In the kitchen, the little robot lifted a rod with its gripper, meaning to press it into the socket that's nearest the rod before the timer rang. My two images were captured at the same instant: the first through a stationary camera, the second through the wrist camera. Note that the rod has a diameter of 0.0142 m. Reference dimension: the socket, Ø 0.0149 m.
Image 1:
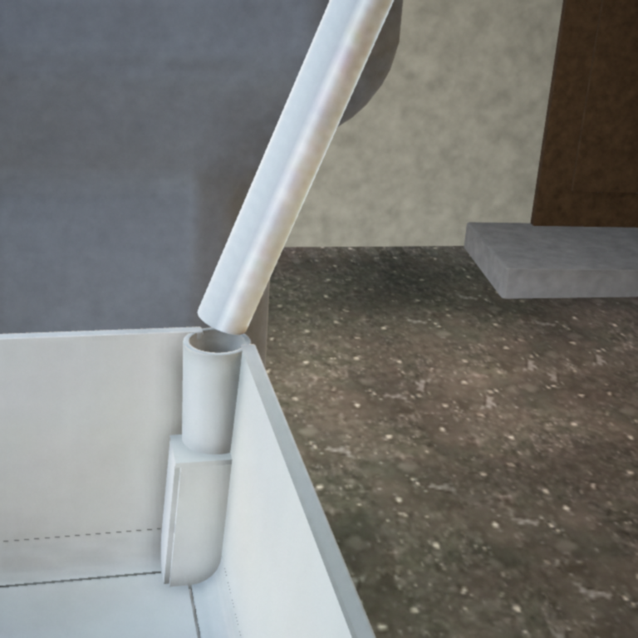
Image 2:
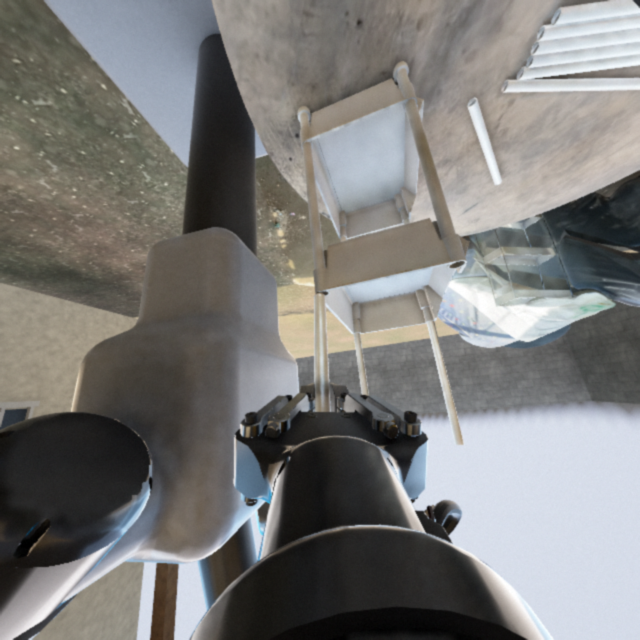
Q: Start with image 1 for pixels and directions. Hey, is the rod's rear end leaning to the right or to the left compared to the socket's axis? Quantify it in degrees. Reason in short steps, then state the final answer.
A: Leading end at [221, 321]
50 mm back along its center line: [294, 155]
If it were straight, that would be at [226, 140]
The difference has a component of 68.6 px to the right
At about 3.93 px/mm, that's 68.6 / 3.93 = 17.5 mm
Its rear end leans asin(17.5 / 50) = 20° that way, so its leading end points to the left
=> Right, 20°

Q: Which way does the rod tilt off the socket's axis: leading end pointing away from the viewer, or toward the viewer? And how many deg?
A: 0°

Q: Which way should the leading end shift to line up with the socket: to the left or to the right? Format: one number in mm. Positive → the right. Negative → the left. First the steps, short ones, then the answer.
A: Leading end at [221, 321], socket at [217, 340]
Gap along the axis ≈ 3.8 mm
Pushed straight in, it lands at [221, 334]
Its miss has a component of 3.9 px to the right
Scale that way ≈ 3.69 px/mm
Offset = 3.9 / 3.69 = 1.1 mm
=> -1.1

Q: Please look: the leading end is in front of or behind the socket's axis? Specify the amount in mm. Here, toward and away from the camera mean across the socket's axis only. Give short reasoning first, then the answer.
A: Image 1: leading end at [221, 321], socket at [217, 340]
Image 2: leading end at [319, 296], socket at [322, 293]
Let g be the gap along the axis, d the offset away from image 1's camera, and s the offset to the right in image 1
s ≈ 1.1 mm
In image 1 it looks 5.2 mm out along the axis: 0.91 g + 0.41 d = 5.2
In image 2 it looks -4.1 mm across the axis (right is positive): -0.99 d - 0.12 s = -4.1
Solving: g = 3.9 mm, d = 4.0 mm
=> Behind, 4.0 mm
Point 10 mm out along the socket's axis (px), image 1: [218, 306]
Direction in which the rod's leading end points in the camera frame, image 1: [-0.40, 0.86, 0.32]
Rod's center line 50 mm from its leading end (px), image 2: [320, 329]
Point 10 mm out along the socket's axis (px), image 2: [323, 301]
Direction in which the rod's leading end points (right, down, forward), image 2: [-0.02, -0.80, 0.60]
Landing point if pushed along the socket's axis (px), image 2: [319, 293]

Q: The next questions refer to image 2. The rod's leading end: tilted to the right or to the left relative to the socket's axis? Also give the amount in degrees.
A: Right, 3°

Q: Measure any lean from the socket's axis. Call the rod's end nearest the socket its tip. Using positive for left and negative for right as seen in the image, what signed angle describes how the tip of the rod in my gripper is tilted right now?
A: -3°
